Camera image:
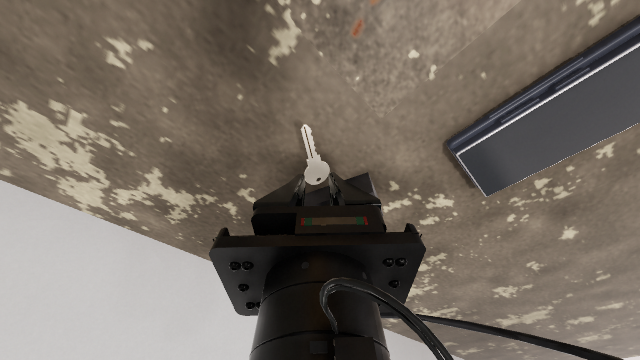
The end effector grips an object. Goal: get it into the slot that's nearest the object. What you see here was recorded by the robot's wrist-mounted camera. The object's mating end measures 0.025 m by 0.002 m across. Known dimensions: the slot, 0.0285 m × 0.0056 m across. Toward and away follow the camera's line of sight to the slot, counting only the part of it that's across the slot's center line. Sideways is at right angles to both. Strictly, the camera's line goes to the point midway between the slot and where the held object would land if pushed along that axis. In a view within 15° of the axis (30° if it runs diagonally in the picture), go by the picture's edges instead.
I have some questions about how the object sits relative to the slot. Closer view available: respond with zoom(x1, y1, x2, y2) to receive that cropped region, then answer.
zoom(260, 110, 380, 230)
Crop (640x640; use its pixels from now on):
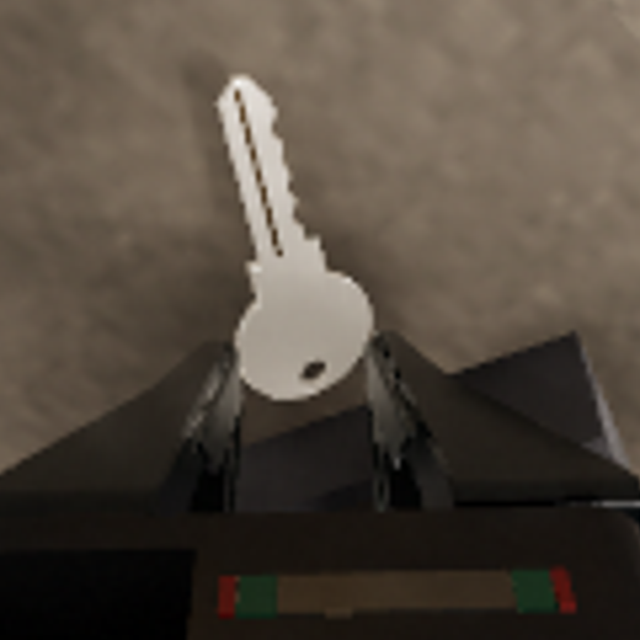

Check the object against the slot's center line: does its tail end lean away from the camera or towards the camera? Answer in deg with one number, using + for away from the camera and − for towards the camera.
-8

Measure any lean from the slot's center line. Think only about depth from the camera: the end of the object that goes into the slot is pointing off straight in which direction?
Away from the camera

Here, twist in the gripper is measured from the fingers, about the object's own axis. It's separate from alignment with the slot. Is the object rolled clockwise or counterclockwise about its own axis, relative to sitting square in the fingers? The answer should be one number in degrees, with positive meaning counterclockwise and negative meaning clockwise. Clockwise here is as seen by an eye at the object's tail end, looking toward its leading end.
24

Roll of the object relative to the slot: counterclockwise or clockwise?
Counterclockwise

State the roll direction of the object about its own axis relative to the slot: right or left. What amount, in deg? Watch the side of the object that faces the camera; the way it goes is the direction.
24° right

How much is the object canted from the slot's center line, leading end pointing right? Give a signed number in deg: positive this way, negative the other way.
-12

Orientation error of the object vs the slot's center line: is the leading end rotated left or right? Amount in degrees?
12° left
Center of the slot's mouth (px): [345, 496]
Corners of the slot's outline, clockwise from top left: [278, 508], [414, 463], [416, 484], [277, 529]
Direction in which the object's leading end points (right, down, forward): [0.19, 0.73, 0.66]
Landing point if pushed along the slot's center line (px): [374, 482]
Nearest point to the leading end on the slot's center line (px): [287, 404]
